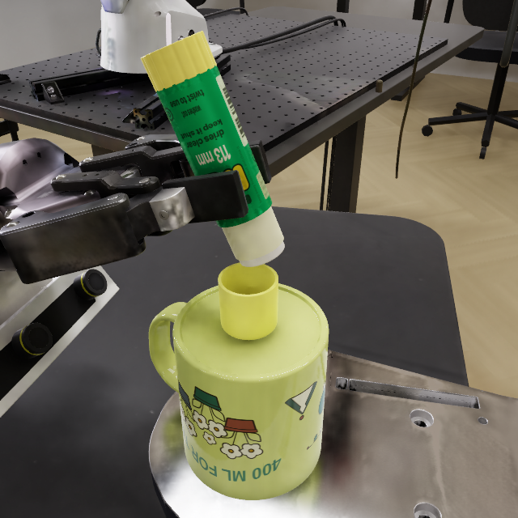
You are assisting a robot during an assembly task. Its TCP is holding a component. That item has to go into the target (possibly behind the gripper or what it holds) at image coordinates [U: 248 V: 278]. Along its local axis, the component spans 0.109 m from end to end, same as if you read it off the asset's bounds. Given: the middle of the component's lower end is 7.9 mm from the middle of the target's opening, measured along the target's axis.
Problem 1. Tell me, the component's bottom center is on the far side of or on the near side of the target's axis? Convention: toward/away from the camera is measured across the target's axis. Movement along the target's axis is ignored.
Far side
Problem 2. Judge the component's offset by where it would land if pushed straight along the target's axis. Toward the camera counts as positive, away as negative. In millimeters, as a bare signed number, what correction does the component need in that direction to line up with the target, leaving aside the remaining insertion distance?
9.6
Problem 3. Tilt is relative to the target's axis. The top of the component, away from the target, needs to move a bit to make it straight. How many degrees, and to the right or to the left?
21° to the right
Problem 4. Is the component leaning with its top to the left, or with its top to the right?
Top to the left
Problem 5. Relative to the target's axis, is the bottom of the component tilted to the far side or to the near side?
Near side
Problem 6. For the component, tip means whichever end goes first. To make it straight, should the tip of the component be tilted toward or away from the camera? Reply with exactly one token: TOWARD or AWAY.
AWAY
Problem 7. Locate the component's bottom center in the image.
(262, 254)
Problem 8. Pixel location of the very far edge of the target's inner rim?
(248, 263)
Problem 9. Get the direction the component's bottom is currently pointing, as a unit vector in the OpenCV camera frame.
[0.37, 0.85, 0.38]
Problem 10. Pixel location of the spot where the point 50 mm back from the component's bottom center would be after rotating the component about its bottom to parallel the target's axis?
(262, 164)
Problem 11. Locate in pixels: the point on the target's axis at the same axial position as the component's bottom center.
(247, 265)
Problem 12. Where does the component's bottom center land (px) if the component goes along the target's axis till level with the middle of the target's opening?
(262, 267)
